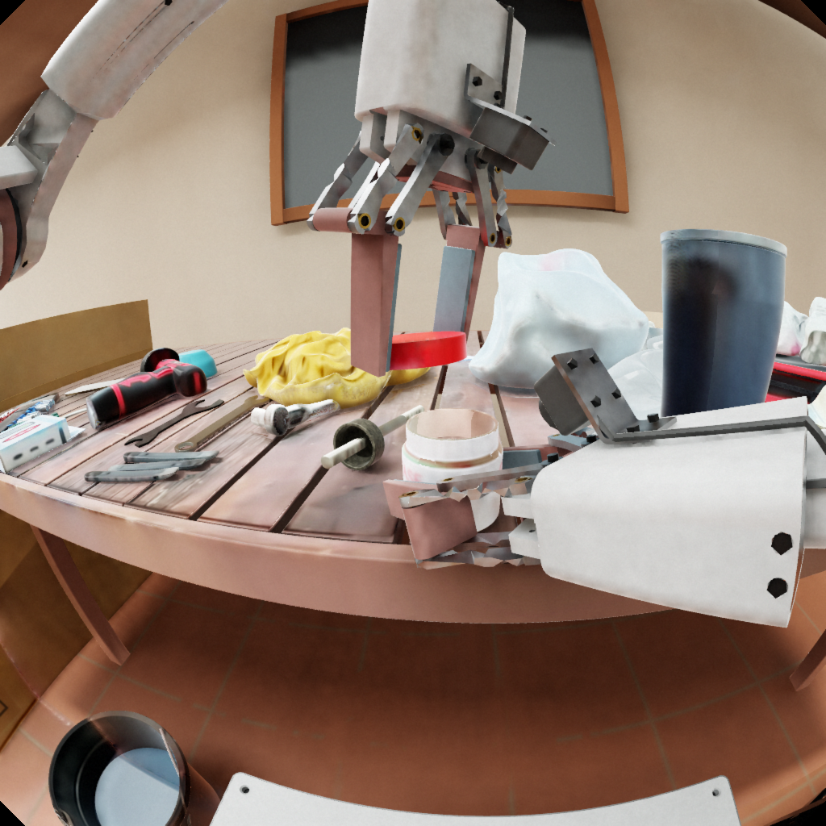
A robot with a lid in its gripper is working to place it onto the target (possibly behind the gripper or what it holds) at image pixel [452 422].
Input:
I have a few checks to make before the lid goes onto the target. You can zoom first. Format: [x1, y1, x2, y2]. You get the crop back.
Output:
[290, 300, 530, 540]
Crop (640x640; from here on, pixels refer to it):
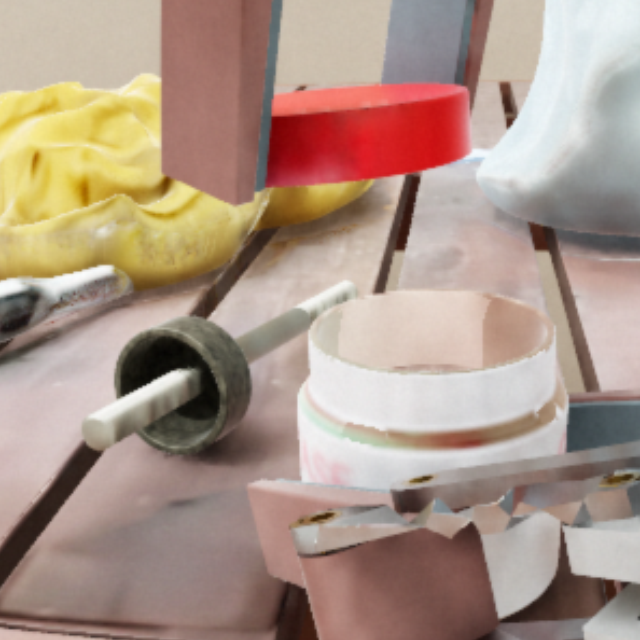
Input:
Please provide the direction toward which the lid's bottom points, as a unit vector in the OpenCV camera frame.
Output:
[0.09, 0.96, 0.27]
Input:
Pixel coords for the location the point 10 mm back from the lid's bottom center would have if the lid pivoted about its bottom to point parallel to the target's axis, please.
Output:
(329, 111)
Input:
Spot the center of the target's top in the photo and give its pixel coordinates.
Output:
(431, 326)
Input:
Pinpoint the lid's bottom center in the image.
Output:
(332, 161)
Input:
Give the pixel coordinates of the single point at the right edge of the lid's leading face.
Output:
(472, 149)
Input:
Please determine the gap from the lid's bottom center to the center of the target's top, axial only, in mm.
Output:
35
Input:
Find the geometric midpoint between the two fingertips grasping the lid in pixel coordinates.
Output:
(325, 167)
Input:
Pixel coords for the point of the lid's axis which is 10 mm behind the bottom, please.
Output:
(327, 111)
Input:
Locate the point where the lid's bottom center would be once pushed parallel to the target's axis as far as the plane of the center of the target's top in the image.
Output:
(339, 324)
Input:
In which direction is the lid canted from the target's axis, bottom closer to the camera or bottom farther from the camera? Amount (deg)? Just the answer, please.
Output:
3 degrees closer
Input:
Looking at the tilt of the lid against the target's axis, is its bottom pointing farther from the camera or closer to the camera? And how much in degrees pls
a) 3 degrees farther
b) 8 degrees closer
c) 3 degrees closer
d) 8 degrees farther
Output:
c
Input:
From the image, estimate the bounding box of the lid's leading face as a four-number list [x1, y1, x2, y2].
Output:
[191, 139, 473, 187]
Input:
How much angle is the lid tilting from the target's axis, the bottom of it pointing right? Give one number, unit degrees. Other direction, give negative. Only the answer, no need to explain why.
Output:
3
